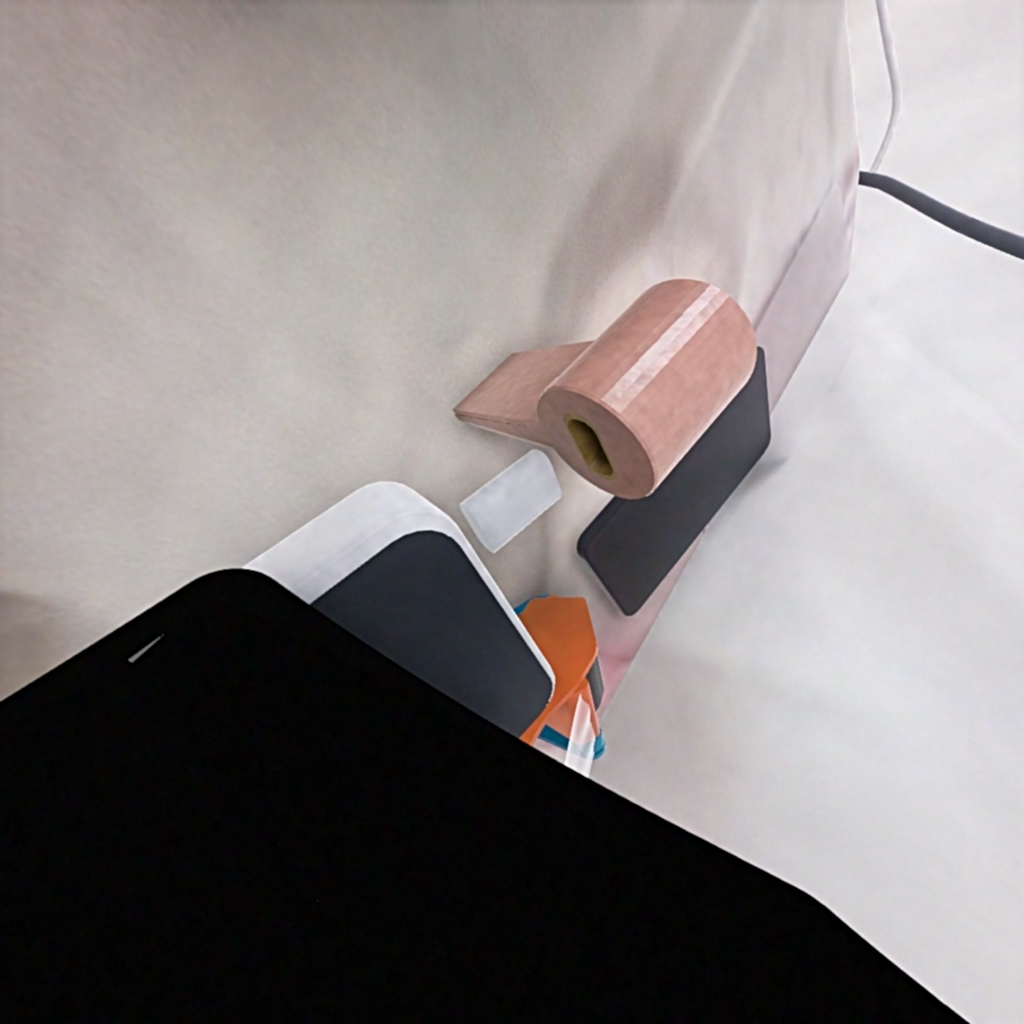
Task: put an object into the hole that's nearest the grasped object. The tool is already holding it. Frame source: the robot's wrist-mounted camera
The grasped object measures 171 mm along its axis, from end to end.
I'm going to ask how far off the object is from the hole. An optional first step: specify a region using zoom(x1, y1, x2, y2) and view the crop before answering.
zoom(360, 390, 680, 710)
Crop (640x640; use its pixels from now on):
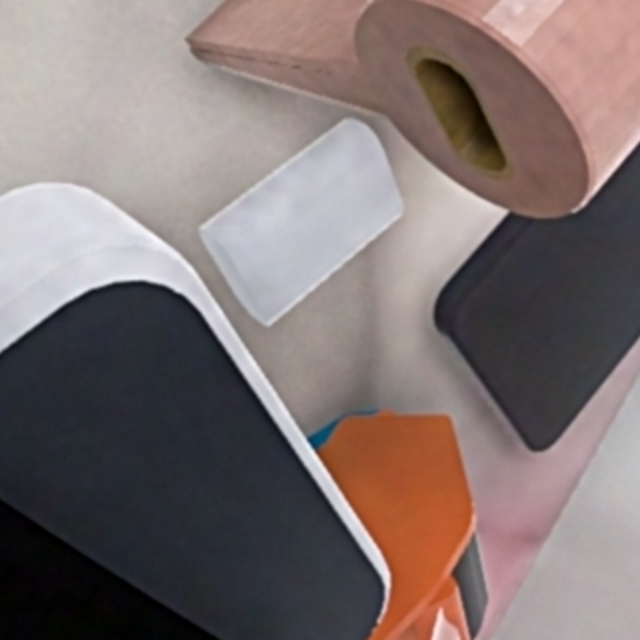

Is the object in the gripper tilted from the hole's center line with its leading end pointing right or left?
right

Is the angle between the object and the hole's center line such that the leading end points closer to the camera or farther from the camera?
farther

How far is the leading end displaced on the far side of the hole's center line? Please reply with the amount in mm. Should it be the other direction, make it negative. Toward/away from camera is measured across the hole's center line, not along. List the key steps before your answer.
Leading end at [373, 168], hole at [461, 117]
Gap along the axis ≈ 4.9 mm
Pushed straight in, it lands at [400, 139]
Its miss has a component of 57.0 px farther from the camera
Scale that way ≈ 3.77 px/mm
Offset = 57.0 / 3.77 = 15.1 mm
Final answer: +15.1

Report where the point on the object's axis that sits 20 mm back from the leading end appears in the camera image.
[246, 271]

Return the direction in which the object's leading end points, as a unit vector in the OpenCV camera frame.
[0.74, -0.61, 0.30]

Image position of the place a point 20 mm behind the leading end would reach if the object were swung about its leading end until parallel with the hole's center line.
[259, 289]

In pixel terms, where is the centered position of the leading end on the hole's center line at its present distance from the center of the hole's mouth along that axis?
[429, 151]
